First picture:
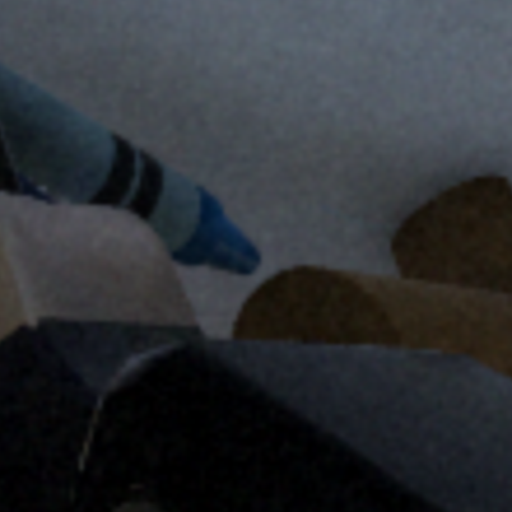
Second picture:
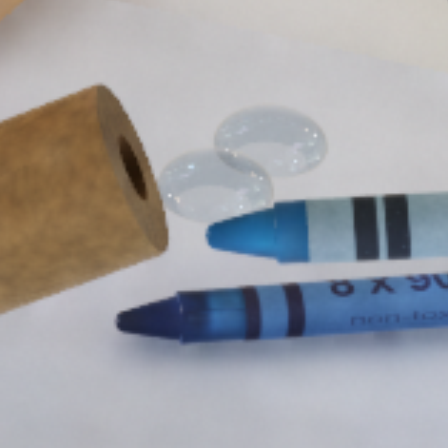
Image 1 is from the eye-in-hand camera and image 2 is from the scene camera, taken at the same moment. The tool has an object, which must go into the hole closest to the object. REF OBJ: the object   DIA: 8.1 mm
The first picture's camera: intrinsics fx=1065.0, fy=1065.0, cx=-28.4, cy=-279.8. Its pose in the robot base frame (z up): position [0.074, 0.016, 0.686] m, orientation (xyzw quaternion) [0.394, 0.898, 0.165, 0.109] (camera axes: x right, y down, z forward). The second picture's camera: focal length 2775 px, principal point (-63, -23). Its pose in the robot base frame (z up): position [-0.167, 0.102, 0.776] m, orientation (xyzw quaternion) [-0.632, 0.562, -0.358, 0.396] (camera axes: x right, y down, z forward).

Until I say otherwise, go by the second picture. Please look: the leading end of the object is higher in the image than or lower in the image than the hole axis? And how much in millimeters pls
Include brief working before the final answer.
Leading end at (205, 236), hole at (132, 167)
Gap along the axis ≈ 4.8 mm
Pushed straight in, it lands at (170, 249)
Its miss has a component of 90.0 px toward the bottom of the picture
Scale that way ≈ 8.12 px/mm
Offset = 90.0 / 8.12 = 11.1 mm
So: lower, 11.1 mm

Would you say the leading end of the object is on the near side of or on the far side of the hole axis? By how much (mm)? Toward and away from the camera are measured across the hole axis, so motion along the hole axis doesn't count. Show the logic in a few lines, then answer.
The second picture: leading end at (205, 236), hole at (132, 167)
The first picture: leading end at (253, 263), hole at (316, 385)
Let g be the gap along the axis, d the offset away from the second picture's camera, and s the offset downward in the second picture
s ≈ 11.1 mm
In the second picture it looks 5.4 mm out along the axis: 0.98 g + 0.2 d = 5.4
In the first picture it looks 5.0 mm out along the axis: 0.51 g + 0.86 d - 0.04 s = 5.0
Solving: g = 4.8 mm, d = 3.5 mm
So: far side, 3.5 mm

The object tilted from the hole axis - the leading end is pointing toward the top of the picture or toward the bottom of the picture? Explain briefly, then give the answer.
Leading end at (205, 236)
20 mm back along its center line: (368, 228)
If it were straight, that would be at (356, 180)
The difference has a component of 49.4 px toward the bottom of the picture
At about 8.23 px/mm, that's 49.4 / 8.23 = 6.0 mm
Its tail end leans asin(6.0 / 20) = 17° that way, so its leading end points toward the top of the picture
So: up

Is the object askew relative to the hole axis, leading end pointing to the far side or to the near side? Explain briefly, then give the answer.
If it were straight, the object would be seen about 79° from end-on
It's seen about 88° from end-on
Its tail end leans 88 - 79 = 9° to the far side, so its leading end points to the near side
So: near side
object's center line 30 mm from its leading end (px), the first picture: (49, 141)
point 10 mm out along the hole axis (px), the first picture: (263, 384)
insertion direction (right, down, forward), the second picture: [-0.90, 0.36, 0.24]
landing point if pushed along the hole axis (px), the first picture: (278, 266)

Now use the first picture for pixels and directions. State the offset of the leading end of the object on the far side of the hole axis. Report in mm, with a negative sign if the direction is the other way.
3.8
